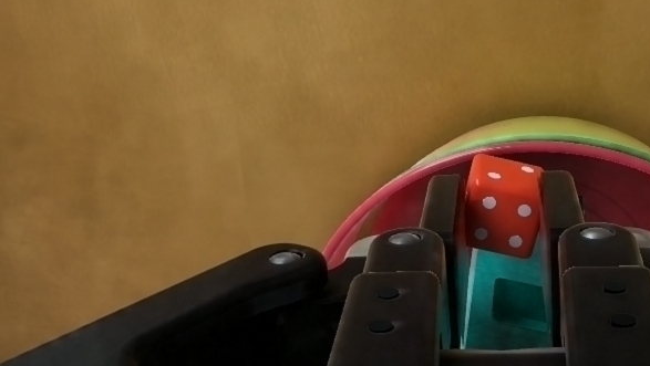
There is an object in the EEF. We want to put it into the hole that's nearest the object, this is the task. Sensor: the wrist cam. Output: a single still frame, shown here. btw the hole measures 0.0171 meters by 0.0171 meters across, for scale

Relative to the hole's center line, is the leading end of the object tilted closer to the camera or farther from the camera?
closer

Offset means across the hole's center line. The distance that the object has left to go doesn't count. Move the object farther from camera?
Yes

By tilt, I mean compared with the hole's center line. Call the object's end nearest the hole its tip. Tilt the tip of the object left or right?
Right

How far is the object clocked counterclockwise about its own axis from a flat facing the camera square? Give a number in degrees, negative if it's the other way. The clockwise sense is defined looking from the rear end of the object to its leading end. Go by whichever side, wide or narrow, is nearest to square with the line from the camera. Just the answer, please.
+7

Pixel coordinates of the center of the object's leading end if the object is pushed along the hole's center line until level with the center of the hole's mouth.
(478,300)

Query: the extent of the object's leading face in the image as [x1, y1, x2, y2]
[456, 213, 530, 263]

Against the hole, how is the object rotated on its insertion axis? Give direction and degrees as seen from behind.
Anticlockwise 3°

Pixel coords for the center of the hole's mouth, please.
(532,305)

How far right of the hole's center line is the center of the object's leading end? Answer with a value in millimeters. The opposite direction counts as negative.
-11.4

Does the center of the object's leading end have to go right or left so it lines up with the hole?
right

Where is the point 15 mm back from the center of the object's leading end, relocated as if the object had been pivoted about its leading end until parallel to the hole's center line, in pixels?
(508,174)

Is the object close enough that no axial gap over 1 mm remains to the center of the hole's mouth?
no

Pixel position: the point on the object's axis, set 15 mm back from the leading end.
(511,173)

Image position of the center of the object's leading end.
(493,237)

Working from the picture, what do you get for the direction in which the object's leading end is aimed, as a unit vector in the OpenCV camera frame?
[-0.20, 0.91, 0.37]

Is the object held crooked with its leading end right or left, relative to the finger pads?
left
